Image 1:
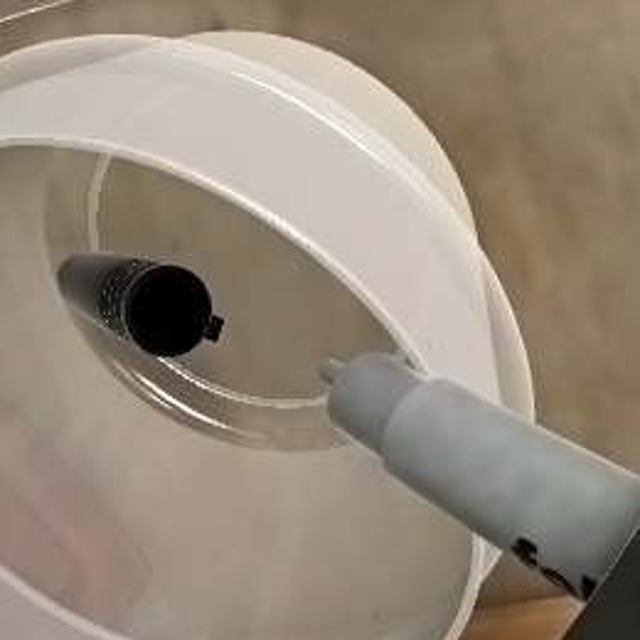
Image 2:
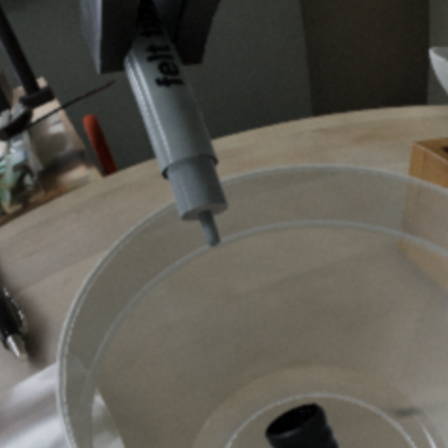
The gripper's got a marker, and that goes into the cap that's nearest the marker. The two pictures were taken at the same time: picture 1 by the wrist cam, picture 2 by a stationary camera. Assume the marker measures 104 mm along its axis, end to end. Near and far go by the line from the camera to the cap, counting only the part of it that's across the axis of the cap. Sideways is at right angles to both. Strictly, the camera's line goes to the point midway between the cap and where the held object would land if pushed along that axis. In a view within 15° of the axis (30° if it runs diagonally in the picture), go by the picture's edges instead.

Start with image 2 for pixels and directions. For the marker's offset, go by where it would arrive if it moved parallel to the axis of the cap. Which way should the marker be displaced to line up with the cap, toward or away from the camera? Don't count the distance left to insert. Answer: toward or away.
toward

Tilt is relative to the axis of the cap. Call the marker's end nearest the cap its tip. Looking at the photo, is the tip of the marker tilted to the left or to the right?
To the left.

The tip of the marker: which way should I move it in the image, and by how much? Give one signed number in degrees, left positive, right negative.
-14°

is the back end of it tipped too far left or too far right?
right

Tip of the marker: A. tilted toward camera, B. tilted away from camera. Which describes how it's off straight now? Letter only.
A

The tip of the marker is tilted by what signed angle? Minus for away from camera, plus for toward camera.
+6°

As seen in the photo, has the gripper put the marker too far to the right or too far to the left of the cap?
It has put it too far to the right.
